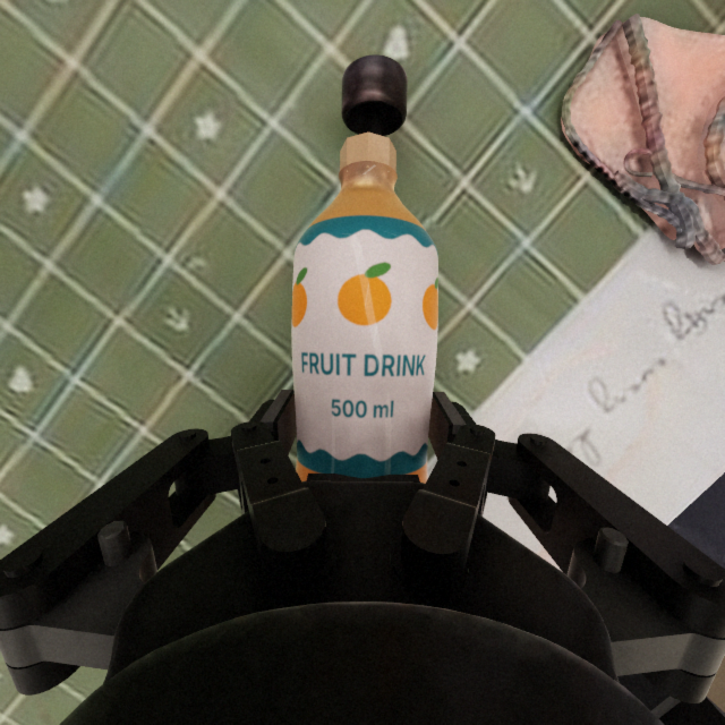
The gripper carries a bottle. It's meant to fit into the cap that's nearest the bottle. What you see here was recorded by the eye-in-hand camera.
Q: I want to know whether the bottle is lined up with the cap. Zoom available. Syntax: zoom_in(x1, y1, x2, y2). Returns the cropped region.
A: zoom_in(220, 20, 570, 370)
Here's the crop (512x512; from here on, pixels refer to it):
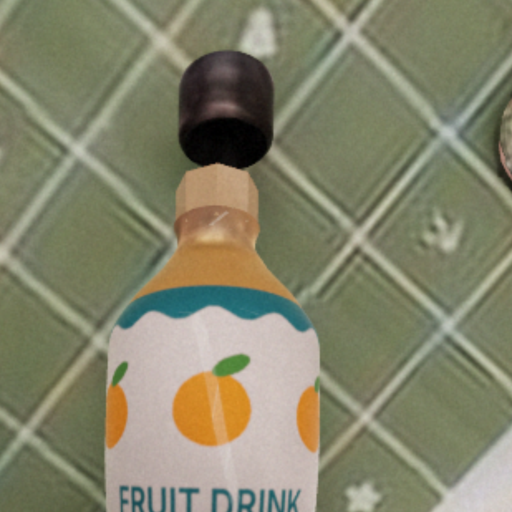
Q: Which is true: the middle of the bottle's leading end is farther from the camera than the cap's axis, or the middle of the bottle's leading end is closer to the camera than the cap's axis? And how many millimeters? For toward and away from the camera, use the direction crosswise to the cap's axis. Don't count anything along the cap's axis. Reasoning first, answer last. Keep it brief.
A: Leading end at (217, 190), cap at (225, 146)
Gap along the axis ≈ 17.2 mm
Pushed straight in, it lands at (218, 128)
Its miss has a component of 18.0 px closer to the camera
Scale that way ≈ 2.08 px/mm
Offset = 18.0 / 2.08 = 8.7 mm
Answer: Closer, 8.7 mm
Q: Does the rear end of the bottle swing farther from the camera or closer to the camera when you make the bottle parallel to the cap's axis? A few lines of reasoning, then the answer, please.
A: If it were straight, the bottle would be seen about 64° from end-on
It's seen about 59° from end-on
Its rear end leans 64 - 59 = 5° closer to the camera, so its leading end points farther from the camera
Answer: Farther
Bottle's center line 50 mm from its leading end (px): (213, 358)
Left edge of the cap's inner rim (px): (184, 145)
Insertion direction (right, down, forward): [0.02, -0.99, -0.14]
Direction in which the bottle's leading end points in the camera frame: [0.02, -1.00, -0.04]
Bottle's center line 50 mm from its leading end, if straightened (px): (213, 361)
